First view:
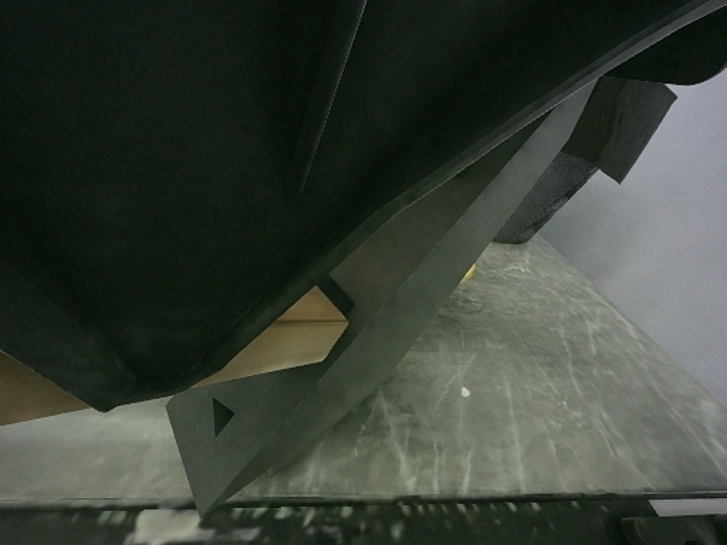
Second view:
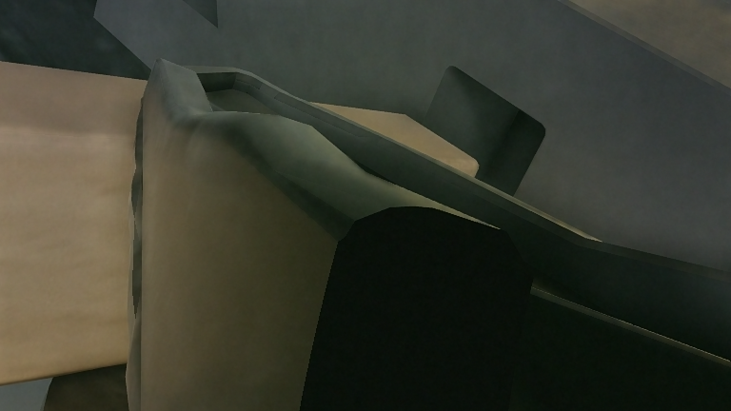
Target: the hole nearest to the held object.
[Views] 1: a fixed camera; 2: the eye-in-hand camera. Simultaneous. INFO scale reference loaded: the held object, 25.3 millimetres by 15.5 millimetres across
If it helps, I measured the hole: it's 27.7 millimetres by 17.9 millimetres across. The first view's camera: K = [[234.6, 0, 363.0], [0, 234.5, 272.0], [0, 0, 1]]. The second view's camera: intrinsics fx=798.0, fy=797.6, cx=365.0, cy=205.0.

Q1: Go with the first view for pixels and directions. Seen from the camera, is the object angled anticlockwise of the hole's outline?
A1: Yes
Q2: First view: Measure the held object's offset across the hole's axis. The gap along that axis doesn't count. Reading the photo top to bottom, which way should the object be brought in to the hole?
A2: Toward the top
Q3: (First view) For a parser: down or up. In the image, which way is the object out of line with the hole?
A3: down
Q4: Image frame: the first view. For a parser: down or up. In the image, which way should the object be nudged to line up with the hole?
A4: up
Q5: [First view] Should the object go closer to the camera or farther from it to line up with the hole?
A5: Farther
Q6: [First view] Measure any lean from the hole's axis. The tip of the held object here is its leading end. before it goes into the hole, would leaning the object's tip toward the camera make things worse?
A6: yes
